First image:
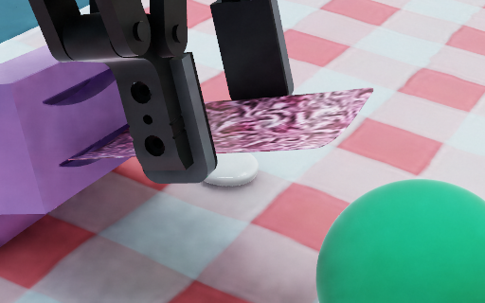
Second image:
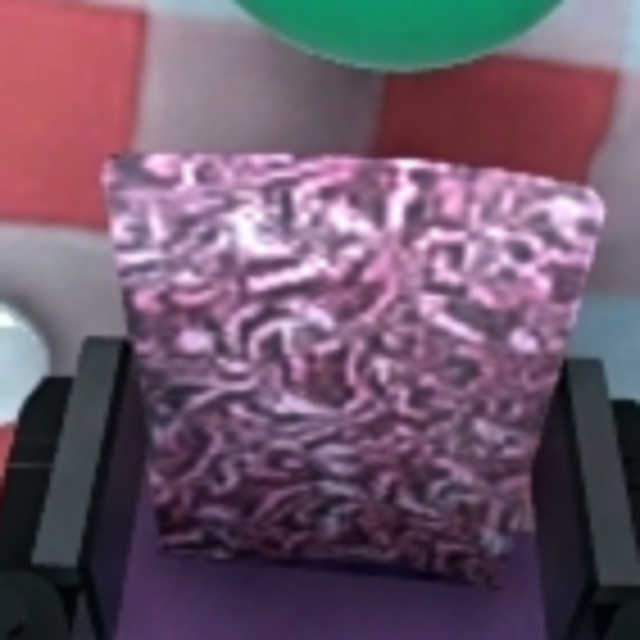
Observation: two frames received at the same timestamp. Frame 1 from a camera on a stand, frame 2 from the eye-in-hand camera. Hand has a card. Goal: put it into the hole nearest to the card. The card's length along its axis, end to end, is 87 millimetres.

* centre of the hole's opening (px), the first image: (111, 142)
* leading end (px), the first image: (112, 135)
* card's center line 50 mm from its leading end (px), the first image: (241, 127)
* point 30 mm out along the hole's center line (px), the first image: (186, 138)
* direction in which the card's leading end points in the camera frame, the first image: [-0.89, 0.05, 0.46]
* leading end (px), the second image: (331, 565)
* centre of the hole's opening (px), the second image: (329, 555)
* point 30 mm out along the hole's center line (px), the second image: (337, 451)
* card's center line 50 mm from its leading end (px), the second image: (342, 374)
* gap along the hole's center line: 1 mm
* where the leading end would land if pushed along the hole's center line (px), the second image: (330, 569)
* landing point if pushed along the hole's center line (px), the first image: (108, 136)

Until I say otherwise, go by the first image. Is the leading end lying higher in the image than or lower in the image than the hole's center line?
higher

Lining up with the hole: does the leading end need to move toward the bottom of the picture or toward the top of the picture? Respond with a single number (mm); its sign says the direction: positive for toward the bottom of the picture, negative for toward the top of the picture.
2

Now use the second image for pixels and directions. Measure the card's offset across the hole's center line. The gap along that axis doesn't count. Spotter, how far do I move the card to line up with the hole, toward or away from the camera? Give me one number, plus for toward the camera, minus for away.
-3 mm

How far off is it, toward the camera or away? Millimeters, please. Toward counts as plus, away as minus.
+3 mm
